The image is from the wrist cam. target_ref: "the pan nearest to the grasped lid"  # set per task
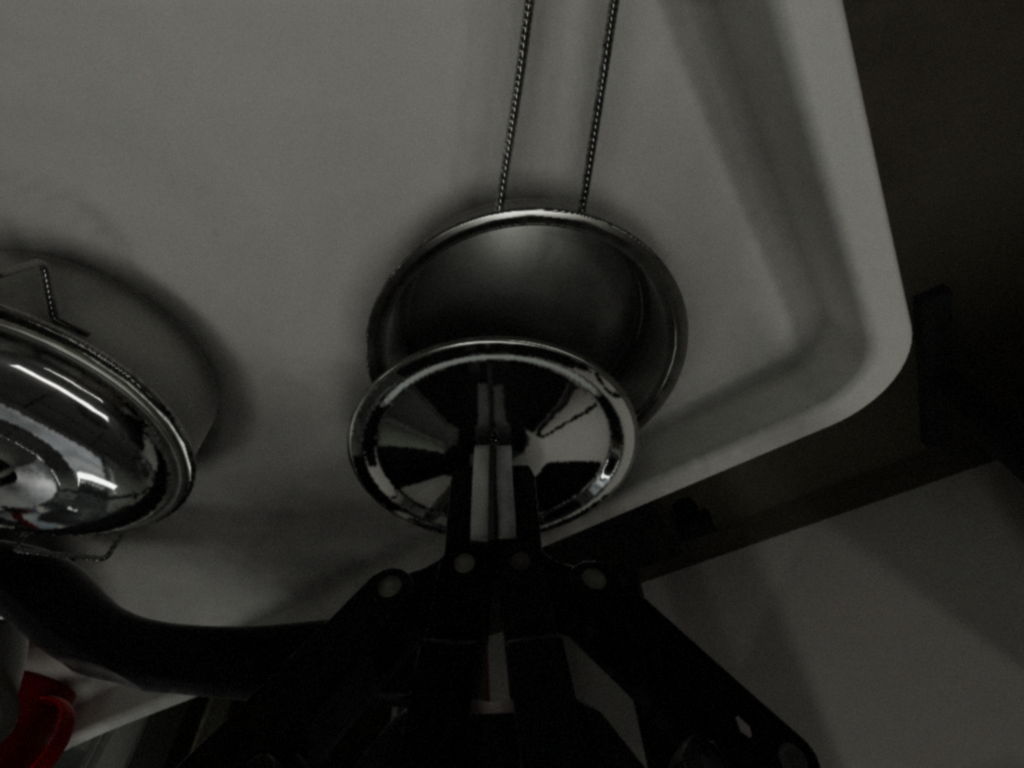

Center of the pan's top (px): (528, 367)
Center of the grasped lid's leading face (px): (494, 451)
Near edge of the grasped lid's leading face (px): (482, 333)
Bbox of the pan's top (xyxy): [364, 208, 688, 472]
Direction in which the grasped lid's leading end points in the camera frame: [-0.05, -0.64, 0.77]
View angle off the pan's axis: 37 degrees
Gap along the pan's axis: 1.9 mm
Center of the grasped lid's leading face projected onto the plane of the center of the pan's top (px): (494, 447)
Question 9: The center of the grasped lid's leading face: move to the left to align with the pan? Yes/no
No
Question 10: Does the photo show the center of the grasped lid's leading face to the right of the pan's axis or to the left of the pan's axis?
Left
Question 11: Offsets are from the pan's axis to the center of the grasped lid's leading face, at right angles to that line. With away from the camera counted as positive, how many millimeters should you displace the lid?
-34.2 mm
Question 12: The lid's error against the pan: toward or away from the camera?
Away
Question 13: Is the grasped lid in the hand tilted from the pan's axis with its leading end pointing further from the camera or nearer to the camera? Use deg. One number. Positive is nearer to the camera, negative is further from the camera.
1
